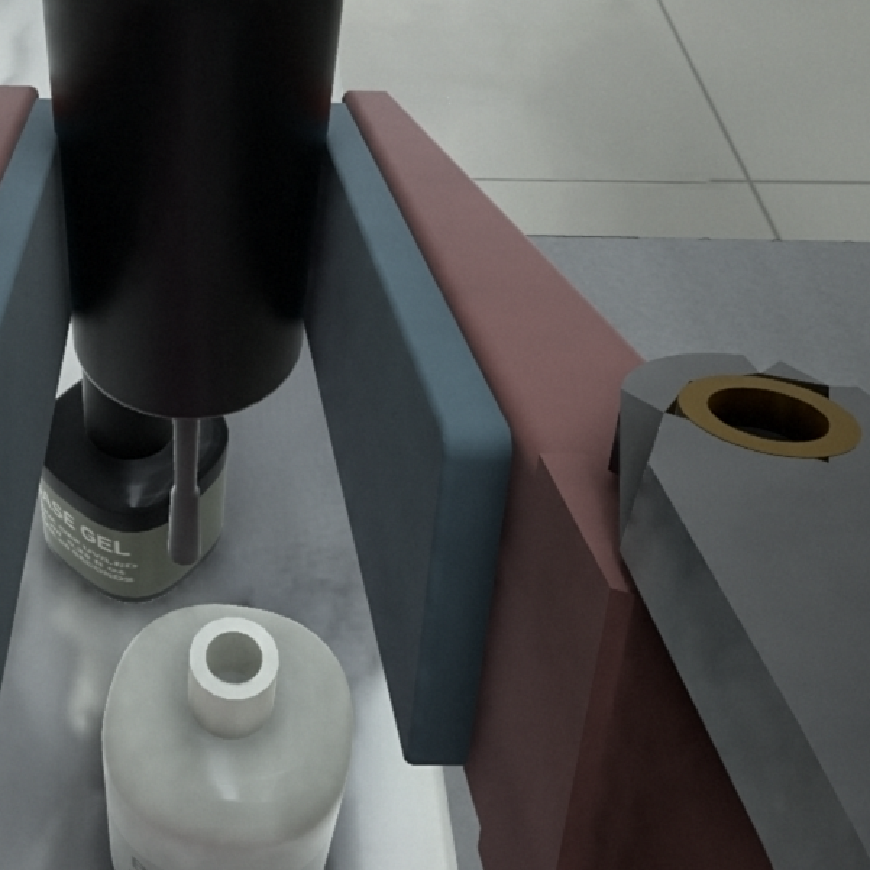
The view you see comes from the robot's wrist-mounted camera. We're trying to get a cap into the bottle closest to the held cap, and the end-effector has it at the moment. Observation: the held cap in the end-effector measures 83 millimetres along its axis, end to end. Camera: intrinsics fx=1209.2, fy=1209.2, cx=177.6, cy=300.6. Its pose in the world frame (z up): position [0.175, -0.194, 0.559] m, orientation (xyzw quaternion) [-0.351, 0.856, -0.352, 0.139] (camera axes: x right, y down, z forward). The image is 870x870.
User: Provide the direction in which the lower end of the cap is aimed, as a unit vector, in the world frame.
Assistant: [0.00, 0.00, -1.00]

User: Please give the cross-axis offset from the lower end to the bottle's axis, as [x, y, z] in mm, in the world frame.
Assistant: [-8.8, -0.1, 0.0]

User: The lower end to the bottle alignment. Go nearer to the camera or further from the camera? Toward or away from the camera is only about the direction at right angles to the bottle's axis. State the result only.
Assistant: Nearer

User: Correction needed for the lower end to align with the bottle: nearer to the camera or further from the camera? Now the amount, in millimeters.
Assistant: 5.7 mm nearer

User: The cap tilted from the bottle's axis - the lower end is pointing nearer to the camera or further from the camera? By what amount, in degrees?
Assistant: 0°

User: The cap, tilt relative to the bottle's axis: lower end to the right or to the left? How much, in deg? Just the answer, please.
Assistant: 0°

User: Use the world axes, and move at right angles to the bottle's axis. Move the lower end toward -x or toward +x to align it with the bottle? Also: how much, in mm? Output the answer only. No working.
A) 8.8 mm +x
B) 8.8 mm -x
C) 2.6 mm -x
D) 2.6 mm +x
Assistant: B

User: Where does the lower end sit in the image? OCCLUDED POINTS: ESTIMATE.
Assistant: (184, 551)

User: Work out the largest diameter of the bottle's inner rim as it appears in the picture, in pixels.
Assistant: 58

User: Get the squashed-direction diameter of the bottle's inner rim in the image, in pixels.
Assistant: 52

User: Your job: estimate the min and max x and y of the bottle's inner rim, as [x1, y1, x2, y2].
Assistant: [205, 631, 262, 684]

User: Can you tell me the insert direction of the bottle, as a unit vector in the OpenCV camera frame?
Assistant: [-0.01, 0.70, 0.71]

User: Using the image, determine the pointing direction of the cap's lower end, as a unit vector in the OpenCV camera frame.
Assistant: [0.00, 0.70, 0.71]

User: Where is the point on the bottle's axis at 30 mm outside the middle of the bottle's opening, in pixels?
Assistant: (245, 519)

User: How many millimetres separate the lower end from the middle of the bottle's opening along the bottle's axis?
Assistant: 14.4 mm

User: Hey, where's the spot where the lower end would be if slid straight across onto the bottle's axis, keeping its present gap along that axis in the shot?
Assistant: (239, 596)

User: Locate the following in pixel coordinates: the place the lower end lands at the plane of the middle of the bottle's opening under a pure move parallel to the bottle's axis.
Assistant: (183, 613)
